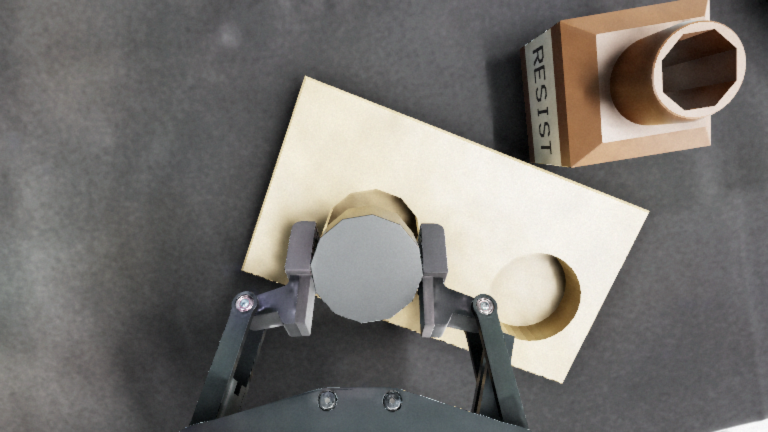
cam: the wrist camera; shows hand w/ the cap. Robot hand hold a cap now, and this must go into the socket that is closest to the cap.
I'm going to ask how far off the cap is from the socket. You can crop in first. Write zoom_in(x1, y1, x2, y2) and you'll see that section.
zoom_in(290, 120, 510, 340)
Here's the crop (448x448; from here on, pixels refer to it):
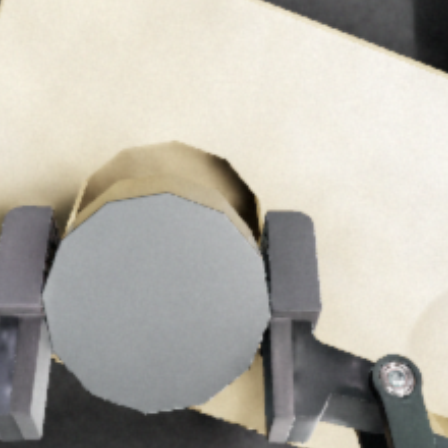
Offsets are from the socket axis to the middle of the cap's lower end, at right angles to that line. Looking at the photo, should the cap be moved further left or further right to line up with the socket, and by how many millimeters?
Further right, 0.9 mm
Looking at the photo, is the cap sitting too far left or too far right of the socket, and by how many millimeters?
Too far left, 0.9 mm
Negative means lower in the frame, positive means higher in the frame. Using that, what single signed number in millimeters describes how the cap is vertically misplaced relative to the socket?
-2.9 mm
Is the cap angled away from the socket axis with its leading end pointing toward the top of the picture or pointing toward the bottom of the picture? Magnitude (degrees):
1.2 degrees down
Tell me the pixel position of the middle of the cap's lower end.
[160, 269]
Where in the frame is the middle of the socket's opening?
[166, 240]
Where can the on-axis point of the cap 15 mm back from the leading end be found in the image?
[157, 292]
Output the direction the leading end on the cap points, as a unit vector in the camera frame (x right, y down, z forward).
[-0.01, -0.16, 0.99]
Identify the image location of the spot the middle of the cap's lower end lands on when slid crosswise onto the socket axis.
[164, 253]
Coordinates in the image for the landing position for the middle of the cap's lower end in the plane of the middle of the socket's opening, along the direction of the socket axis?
[162, 255]
